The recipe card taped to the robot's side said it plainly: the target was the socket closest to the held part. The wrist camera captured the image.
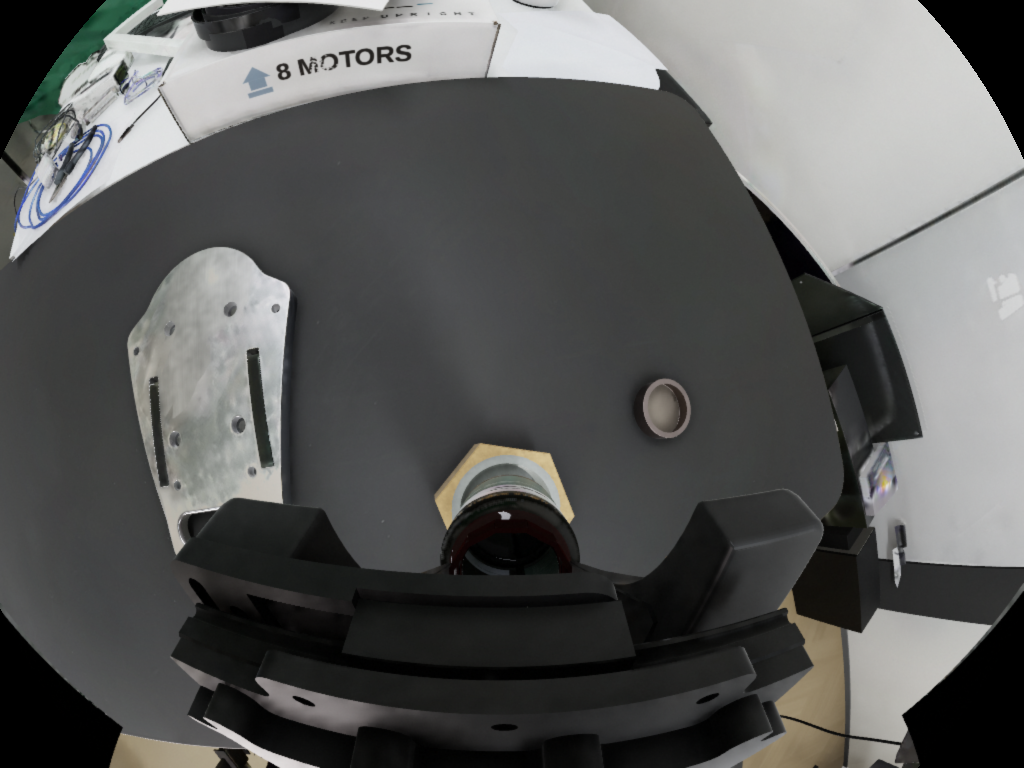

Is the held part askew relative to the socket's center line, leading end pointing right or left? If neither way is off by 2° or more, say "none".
Right
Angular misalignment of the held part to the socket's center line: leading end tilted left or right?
Right
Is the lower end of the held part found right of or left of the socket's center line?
Left
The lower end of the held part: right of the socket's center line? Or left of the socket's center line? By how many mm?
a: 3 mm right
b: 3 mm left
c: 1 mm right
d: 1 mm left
b
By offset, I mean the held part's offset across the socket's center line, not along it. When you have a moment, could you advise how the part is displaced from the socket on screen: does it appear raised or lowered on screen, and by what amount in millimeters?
Lowered, 4 mm
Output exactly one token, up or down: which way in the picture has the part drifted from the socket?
down
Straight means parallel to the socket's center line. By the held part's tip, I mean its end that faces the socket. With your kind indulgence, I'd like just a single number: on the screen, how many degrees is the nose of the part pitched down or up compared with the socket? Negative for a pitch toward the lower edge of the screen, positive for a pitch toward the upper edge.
+4°
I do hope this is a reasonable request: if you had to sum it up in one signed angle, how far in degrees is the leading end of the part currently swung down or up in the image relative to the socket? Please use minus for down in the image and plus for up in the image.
+4°
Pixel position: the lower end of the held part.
[508, 520]
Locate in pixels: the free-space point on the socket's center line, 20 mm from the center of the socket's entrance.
[513, 514]
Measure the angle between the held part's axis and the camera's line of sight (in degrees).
13
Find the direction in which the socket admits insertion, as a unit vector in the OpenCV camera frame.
[-0.21, 0.18, 0.96]
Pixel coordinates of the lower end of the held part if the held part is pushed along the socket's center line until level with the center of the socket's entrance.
[502, 515]
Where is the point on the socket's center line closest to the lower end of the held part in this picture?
[514, 514]
